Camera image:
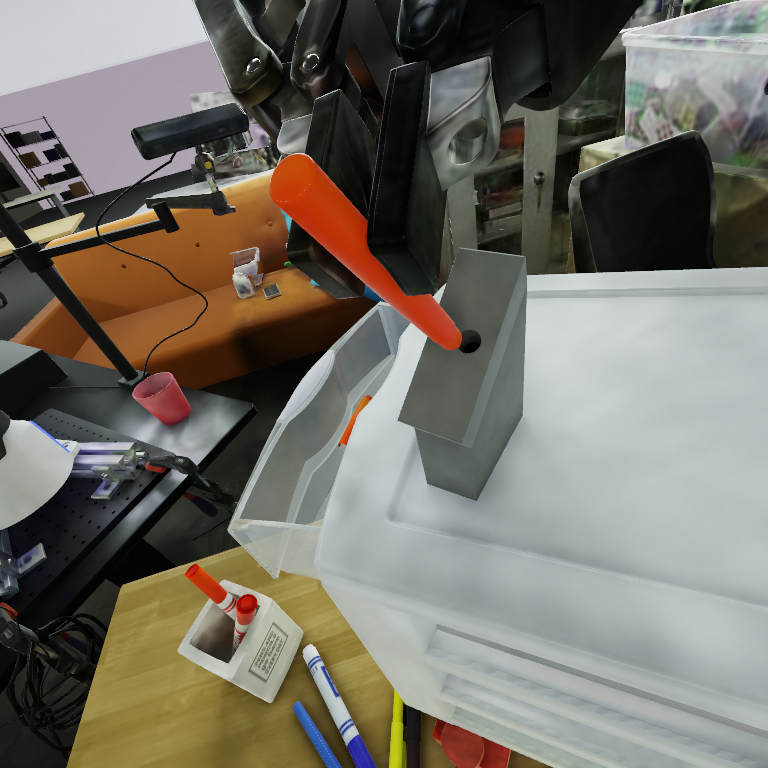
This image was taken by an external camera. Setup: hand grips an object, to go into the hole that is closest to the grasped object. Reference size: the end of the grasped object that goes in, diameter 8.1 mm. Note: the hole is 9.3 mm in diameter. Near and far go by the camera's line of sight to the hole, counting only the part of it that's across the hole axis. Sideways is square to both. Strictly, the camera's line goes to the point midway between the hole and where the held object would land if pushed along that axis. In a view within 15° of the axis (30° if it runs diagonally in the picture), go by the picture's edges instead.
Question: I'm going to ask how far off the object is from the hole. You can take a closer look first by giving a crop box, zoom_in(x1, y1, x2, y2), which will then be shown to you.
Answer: zoom_in(410, 280, 510, 380)
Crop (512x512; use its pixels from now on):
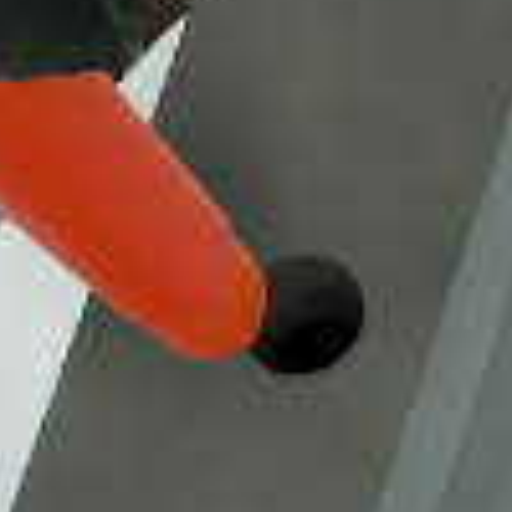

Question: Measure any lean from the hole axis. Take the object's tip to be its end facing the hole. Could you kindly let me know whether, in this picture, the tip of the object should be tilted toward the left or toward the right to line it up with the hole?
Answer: The tip should be tilted toward the left.

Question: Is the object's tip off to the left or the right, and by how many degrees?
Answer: The right, 4.8°

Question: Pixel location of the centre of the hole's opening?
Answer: [299, 314]

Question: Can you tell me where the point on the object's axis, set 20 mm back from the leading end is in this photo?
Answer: [164, 256]

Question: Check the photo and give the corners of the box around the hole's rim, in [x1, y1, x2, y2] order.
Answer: [236, 254, 364, 374]

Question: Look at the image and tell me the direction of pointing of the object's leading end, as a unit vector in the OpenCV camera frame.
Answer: [0.42, 0.16, 0.89]

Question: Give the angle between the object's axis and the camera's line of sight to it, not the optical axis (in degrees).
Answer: 20.9

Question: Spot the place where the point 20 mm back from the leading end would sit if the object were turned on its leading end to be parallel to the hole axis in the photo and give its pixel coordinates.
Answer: [184, 237]

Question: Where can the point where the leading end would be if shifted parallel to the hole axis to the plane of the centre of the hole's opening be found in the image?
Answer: [246, 341]
